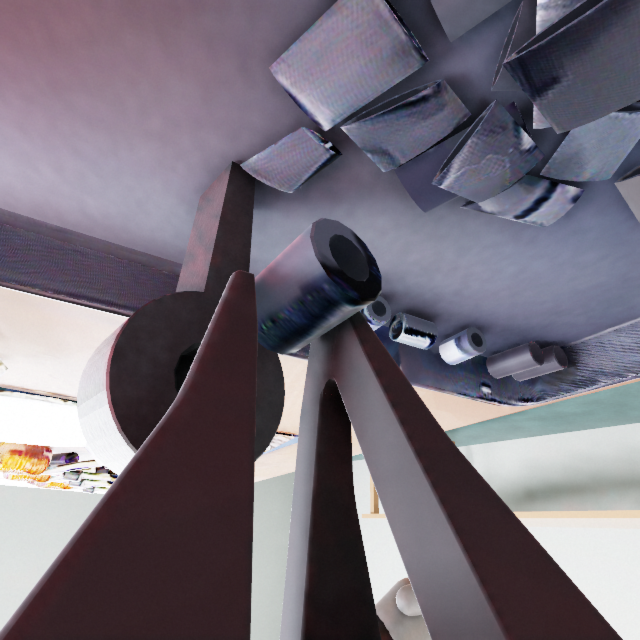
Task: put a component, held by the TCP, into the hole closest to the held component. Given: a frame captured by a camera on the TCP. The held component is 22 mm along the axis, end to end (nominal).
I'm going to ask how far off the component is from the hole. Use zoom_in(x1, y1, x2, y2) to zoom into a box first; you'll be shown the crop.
zoom_in(50, 170, 370, 490)
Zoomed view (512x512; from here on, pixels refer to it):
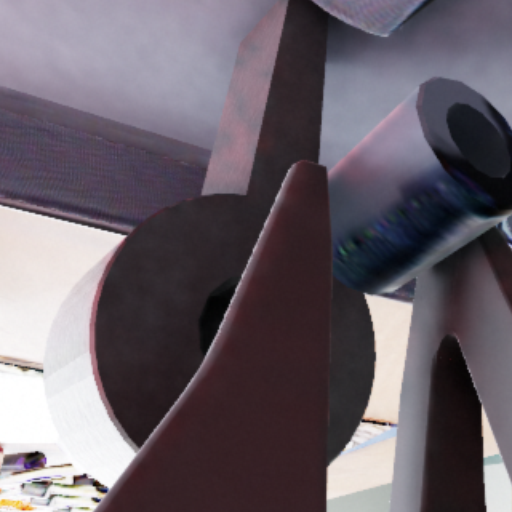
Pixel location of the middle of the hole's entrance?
[257, 334]
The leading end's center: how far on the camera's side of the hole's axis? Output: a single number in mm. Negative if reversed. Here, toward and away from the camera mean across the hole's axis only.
+0.5
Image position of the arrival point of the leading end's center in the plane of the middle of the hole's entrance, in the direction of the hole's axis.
[237, 301]
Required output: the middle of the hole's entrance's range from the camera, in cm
10.3 cm
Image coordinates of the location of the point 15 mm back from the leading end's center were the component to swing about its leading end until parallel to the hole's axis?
[440, 191]
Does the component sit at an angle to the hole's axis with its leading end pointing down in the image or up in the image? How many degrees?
8° down
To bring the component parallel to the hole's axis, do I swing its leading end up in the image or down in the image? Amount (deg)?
8° up
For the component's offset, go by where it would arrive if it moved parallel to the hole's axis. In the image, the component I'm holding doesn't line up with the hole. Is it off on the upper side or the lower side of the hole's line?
upper
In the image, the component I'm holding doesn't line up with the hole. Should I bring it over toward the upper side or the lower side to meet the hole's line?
lower
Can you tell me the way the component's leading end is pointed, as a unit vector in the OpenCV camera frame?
[-0.64, 0.46, 0.62]
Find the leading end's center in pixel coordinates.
[356, 236]
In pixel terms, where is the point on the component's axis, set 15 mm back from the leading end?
[435, 173]
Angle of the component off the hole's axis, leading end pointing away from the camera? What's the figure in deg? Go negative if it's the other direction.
-3
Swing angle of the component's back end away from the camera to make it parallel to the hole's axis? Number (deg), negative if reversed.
-3
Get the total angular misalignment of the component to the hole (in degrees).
9
